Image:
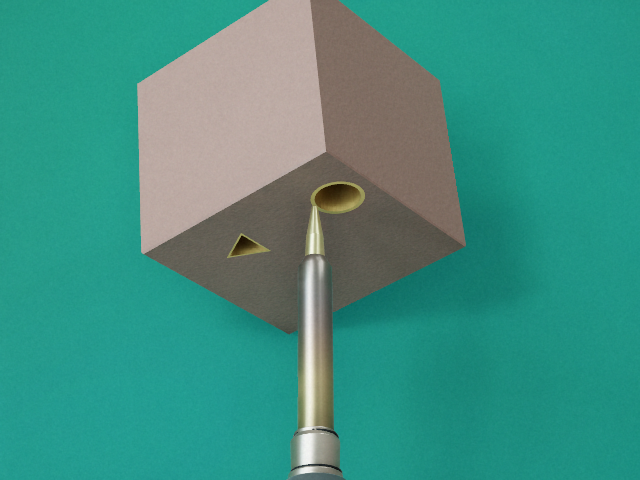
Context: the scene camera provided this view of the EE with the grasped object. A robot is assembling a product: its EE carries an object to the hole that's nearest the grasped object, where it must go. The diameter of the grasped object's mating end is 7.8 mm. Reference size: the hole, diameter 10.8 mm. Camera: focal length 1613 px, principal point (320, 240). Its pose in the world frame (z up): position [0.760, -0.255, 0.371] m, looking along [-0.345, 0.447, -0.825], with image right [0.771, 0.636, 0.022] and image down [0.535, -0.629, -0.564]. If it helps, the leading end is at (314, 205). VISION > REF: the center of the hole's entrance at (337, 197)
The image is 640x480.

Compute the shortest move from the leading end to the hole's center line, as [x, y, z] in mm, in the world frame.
[4.1, 4.0, -2.2]

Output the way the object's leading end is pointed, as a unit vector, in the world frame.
[-0.64, 0.76, 0.11]

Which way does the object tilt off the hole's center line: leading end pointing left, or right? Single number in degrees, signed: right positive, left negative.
5

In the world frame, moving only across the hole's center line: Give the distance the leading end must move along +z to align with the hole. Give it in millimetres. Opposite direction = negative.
-2.2

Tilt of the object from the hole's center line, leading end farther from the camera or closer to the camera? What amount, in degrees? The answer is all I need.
closer, 6°

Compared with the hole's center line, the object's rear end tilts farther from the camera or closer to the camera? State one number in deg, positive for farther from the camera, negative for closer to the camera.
6

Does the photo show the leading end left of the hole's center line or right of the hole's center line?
left

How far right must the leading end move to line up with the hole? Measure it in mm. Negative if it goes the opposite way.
5.5

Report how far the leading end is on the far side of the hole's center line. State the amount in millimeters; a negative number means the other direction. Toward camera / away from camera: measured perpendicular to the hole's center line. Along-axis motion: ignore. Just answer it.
-2.7

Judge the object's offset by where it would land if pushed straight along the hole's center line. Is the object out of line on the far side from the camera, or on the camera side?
On the camera side, 2.7 mm.
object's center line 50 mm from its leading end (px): (315, 408)
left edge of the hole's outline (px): (314, 200)
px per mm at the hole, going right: 4.3
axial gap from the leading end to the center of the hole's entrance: 3.4 mm
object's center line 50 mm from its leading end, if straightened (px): (333, 396)
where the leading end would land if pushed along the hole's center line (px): (313, 193)
